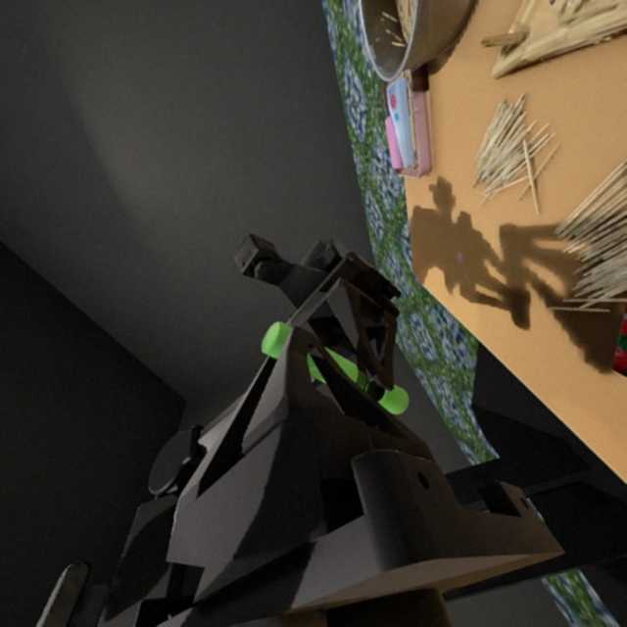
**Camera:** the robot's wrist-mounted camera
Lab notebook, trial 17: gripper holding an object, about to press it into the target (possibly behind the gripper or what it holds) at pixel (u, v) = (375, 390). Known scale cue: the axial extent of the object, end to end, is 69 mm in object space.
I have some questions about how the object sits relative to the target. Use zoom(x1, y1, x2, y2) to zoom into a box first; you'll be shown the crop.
zoom(290, 310, 410, 430)
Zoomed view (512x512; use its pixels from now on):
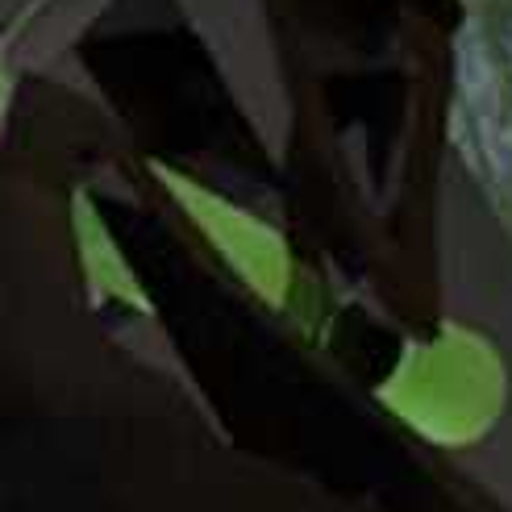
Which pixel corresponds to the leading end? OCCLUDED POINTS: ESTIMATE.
[290, 311]
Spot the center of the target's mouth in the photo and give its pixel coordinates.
[364, 344]
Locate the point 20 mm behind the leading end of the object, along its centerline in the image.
[195, 260]
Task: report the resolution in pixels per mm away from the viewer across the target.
4.8
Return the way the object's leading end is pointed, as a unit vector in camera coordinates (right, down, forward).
[0.77, 0.49, 0.42]
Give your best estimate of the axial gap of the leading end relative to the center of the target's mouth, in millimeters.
17.1
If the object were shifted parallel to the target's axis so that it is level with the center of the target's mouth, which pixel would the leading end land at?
[362, 346]
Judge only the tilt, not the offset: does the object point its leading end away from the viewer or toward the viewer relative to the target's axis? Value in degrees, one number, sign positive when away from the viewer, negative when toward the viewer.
-2
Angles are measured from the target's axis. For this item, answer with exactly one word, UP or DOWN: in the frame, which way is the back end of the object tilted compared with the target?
UP
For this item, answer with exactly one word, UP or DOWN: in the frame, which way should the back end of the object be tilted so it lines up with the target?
DOWN
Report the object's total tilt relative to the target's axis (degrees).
3
